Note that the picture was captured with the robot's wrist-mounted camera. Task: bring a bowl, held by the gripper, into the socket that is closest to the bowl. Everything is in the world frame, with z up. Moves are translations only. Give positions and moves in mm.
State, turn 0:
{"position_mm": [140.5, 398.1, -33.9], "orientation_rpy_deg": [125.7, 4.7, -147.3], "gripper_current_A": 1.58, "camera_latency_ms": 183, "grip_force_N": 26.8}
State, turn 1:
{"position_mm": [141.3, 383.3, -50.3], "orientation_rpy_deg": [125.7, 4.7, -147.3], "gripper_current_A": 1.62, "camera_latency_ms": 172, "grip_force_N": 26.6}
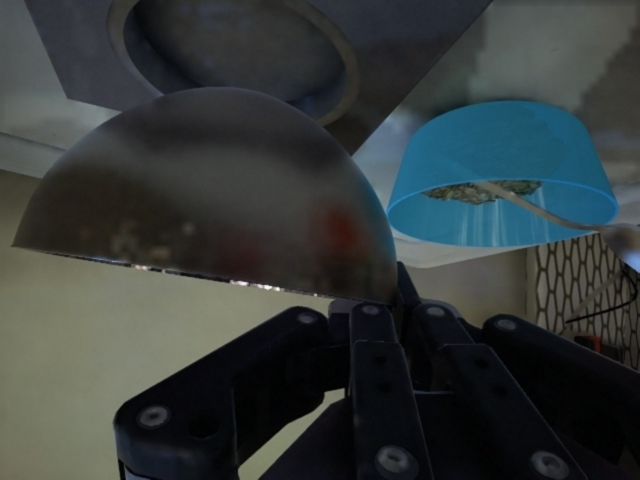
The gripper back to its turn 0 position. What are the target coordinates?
[140.5, 398.1, -33.9]
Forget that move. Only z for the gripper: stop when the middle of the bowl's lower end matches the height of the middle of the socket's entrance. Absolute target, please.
[141.3, 383.3, -64.3]
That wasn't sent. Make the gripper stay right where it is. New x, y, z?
[141.3, 383.3, -50.3]
